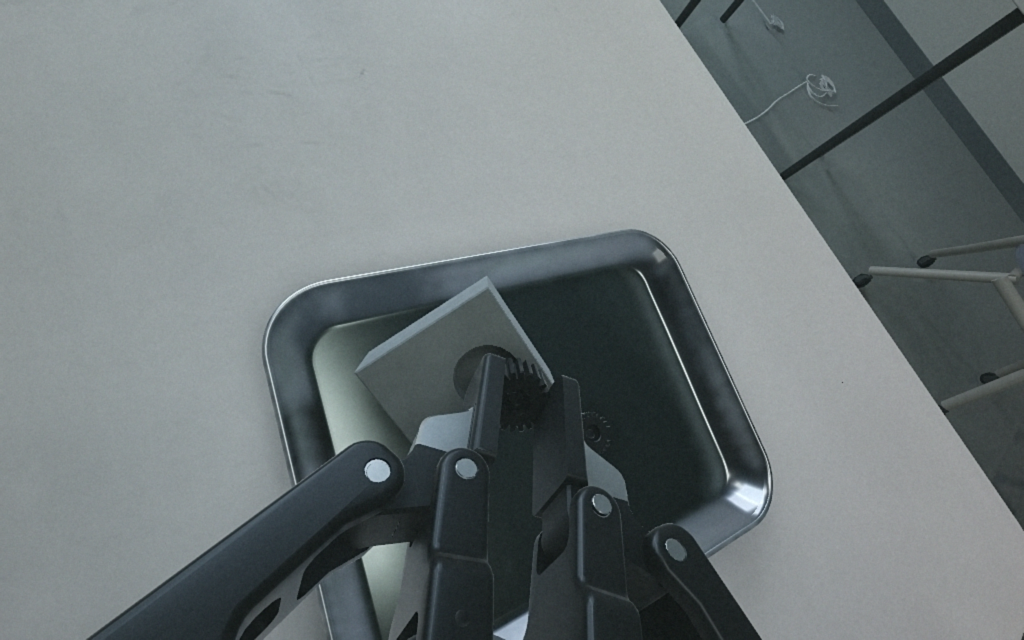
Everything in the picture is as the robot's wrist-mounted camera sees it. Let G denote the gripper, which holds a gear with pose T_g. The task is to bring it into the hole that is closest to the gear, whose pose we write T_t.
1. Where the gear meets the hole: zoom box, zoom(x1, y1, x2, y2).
zoom(420, 300, 600, 480)
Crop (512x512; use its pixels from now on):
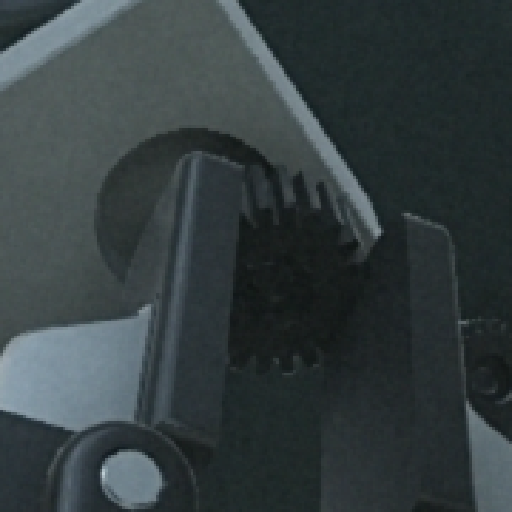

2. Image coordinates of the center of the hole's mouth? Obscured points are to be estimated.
[192, 221]

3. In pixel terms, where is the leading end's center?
[266, 246]

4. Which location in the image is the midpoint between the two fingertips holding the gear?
[285, 244]

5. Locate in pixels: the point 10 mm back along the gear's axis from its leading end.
[274, 285]

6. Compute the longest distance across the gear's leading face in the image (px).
181 px

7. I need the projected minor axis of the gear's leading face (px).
162 px

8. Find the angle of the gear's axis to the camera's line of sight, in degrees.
26°

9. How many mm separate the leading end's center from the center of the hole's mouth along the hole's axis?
2.9 mm

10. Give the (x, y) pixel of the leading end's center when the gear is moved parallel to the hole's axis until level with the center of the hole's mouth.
[265, 236]

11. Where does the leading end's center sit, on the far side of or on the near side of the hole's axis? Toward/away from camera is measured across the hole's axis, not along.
Far side

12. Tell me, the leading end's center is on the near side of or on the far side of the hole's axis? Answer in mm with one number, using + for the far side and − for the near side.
3.1
